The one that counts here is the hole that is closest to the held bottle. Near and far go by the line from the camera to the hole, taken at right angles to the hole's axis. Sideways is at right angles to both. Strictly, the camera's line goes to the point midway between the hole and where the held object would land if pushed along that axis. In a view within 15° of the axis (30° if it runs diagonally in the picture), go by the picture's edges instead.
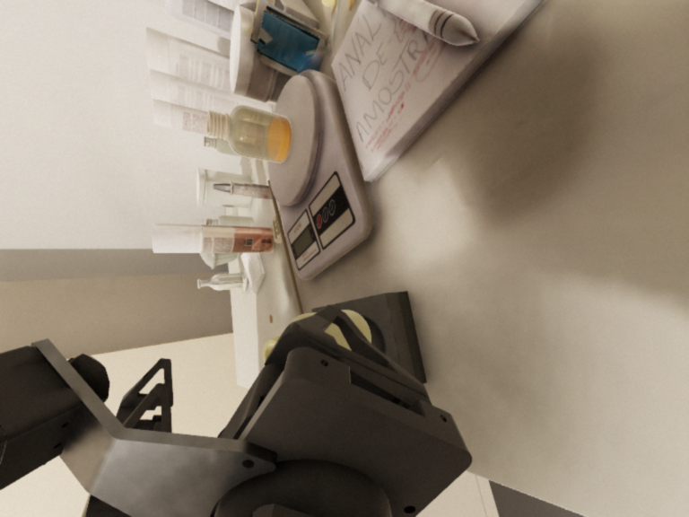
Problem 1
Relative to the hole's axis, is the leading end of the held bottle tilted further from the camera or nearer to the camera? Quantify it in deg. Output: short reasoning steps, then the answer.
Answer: Leading end at [349, 336]
10 mm back along its center line: [341, 338]
If it were straight, that would be at [341, 338]
The difference has a component of 0.1 px nearer to the camera
At about 1.11 px/mm, that's 0.1 / 1.11 = 0.1 mm
Its tail end leans asin(0.1 / 10) = 1° that way, so its leading end points further from the camera
=> Further, 1°

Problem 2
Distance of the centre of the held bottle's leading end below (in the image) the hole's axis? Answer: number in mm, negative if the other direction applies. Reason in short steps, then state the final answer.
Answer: Leading end at [349, 336], hole at [359, 344]
Gap along the axis ≈ 6.1 mm
Pushed straight in, it lands at [353, 335]
Its miss has a component of 10.4 px toward the top of the picture
Scale that way ≈ 1.36 px/mm
Offset = 10.4 / 1.36 = 7.6 mm
=> -7.6

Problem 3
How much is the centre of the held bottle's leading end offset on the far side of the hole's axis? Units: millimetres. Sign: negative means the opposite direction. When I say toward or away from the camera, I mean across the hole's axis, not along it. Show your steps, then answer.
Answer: Leading end at [349, 336], hole at [359, 344]
Gap along the axis ≈ 6.1 mm
Pushed straight in, it lands at [353, 335]
Its miss has a component of 2.3 px further from the camera
Scale that way ≈ 1.08 px/mm
Offset = 2.3 / 1.08 = 2.1 mm
=> 2.1
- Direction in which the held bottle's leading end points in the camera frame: [0.57, 0.10, 0.82]
